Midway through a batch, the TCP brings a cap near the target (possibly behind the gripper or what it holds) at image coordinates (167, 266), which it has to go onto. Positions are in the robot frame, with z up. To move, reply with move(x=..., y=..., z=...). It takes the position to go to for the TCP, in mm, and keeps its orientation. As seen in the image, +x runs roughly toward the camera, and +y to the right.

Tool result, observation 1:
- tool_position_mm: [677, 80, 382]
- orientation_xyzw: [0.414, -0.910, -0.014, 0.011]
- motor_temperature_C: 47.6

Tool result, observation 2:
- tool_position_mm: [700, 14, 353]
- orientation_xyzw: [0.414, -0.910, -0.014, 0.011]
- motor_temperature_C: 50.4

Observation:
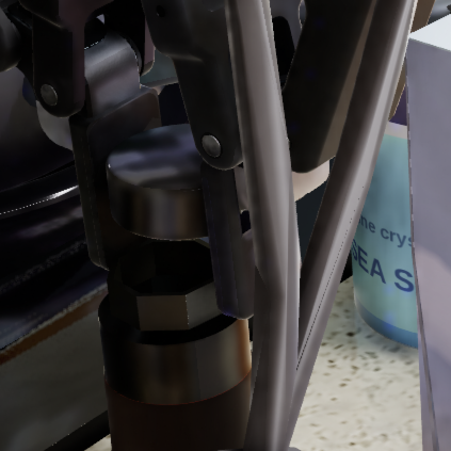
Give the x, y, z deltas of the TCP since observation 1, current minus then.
[23, -66, -29]

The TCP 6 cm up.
move(x=700, y=14, z=413)
